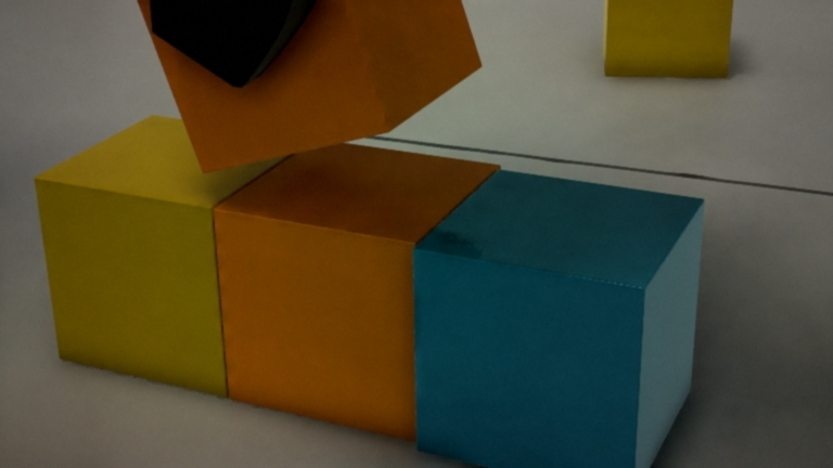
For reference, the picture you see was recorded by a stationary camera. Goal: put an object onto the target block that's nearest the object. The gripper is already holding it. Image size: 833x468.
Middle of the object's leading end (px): x=346, y=119
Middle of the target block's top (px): x=362, y=185
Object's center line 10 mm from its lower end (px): x=328, y=67
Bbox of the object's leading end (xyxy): [202, 66, 483, 174]
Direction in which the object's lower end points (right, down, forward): [0.31, 0.92, 0.25]
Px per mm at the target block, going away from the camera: 2.0
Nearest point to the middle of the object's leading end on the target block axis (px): x=359, y=120
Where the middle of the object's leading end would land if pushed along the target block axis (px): x=348, y=184
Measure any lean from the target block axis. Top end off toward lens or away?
away
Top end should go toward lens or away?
toward
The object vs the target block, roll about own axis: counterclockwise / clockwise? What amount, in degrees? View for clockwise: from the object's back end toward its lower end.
1° clockwise
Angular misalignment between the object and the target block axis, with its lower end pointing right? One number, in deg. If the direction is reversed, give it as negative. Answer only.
17
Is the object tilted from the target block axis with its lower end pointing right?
Yes
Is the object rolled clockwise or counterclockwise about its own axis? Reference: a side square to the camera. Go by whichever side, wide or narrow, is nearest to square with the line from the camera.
Clockwise
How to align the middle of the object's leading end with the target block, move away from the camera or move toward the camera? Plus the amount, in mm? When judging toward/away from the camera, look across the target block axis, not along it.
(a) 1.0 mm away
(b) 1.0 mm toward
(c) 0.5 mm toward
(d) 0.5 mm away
b
